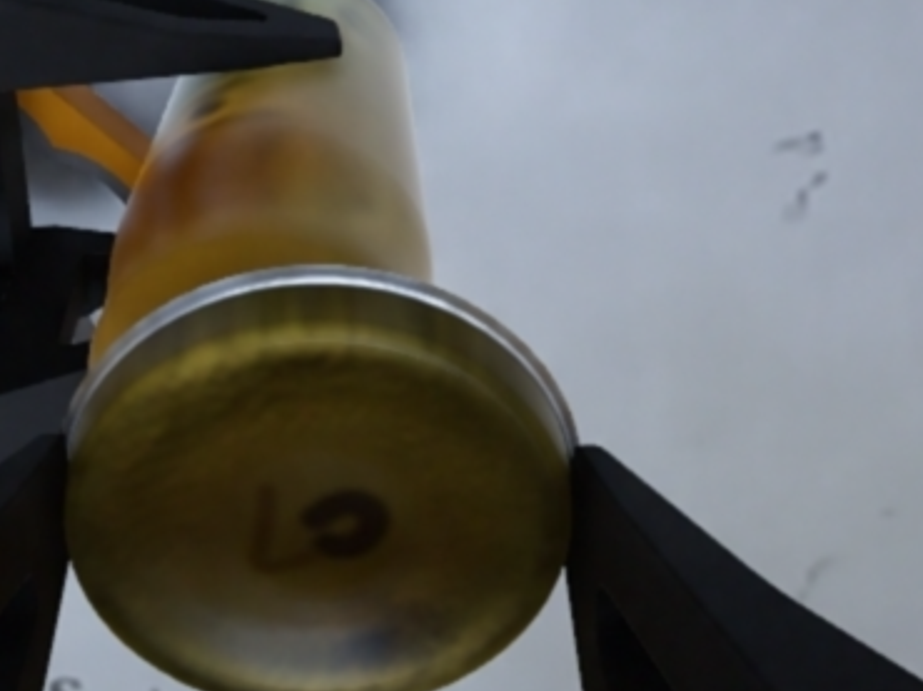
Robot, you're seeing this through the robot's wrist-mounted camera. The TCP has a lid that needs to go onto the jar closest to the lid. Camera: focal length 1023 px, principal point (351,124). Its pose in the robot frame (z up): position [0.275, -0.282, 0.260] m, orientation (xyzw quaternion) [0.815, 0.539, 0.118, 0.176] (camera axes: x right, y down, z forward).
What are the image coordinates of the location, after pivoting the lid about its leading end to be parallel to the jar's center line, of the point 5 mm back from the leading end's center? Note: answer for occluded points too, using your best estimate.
(318,512)
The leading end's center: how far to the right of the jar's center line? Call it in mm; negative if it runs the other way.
8.8
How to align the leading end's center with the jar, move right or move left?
left
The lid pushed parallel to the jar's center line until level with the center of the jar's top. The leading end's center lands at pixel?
(325,321)
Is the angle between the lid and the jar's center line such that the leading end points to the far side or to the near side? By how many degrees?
far side, 2°
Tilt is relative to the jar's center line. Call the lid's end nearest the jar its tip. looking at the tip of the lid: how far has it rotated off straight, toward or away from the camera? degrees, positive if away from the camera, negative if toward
+2°
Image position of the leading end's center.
(320,479)
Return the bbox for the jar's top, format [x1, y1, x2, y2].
[93, 264, 420, 524]
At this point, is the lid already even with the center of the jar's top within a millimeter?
no
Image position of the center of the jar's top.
(257,402)
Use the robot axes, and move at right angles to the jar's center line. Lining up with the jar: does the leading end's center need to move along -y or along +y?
-y
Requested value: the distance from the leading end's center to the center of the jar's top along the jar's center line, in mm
30.8 mm
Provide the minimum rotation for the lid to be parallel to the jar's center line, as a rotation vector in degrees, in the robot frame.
[1, 1, 0]
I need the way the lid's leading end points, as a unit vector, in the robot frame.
[0.02, -0.02, -1.00]
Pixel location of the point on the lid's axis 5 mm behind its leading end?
(319,511)
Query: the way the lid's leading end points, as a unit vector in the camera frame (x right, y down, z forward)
[-0.01, -0.39, 0.92]
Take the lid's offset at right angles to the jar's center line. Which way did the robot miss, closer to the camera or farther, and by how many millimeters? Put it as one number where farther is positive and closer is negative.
-15.4 mm
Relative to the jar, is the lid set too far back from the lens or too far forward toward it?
Too far forward toward the lens, 15.4 mm.
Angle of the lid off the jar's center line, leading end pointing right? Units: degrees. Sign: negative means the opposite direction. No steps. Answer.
-1
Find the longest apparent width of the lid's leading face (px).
512 px
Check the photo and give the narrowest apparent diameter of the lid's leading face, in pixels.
403 px
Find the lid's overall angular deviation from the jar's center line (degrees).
2°
